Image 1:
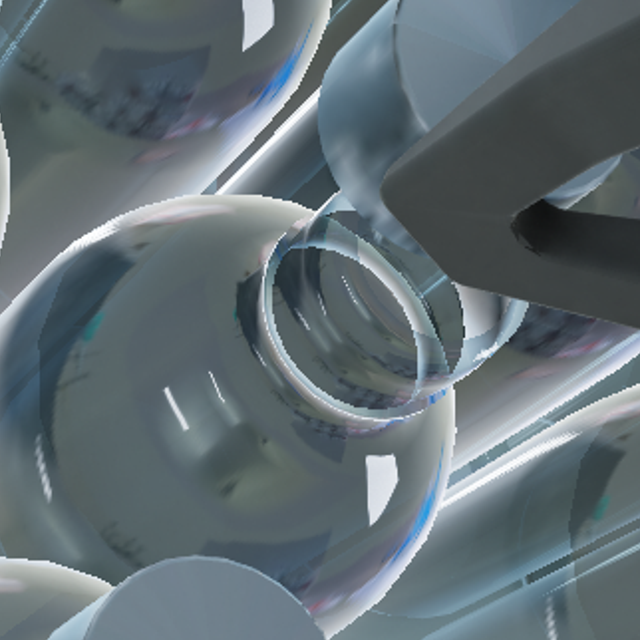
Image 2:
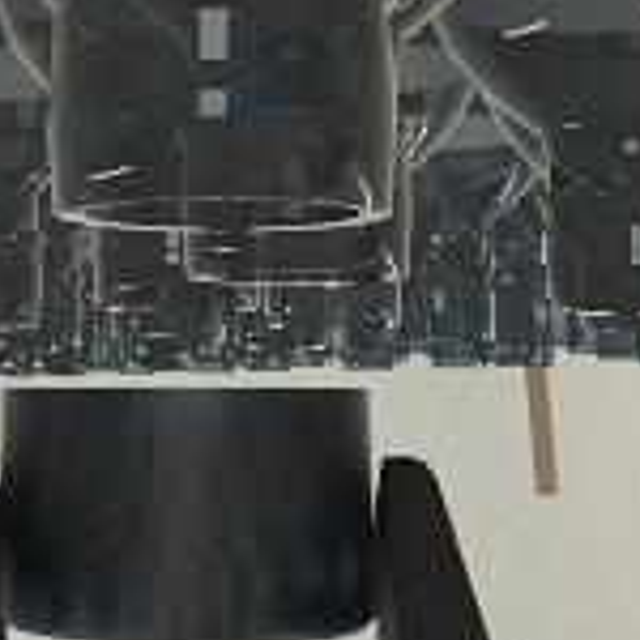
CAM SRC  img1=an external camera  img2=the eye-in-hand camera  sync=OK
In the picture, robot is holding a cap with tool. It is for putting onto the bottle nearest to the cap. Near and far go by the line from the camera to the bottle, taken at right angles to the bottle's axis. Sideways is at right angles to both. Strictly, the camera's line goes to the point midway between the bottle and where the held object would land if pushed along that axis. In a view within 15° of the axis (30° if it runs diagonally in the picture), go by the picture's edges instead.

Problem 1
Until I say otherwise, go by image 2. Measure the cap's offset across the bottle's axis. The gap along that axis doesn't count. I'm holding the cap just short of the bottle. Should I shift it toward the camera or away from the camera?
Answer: I should shift it toward the camera.
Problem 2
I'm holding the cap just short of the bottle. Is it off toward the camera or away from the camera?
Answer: It's off away from the camera.
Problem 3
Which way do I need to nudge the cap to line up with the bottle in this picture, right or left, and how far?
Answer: Right, 2.9 mm
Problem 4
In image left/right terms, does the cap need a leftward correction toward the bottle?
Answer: No
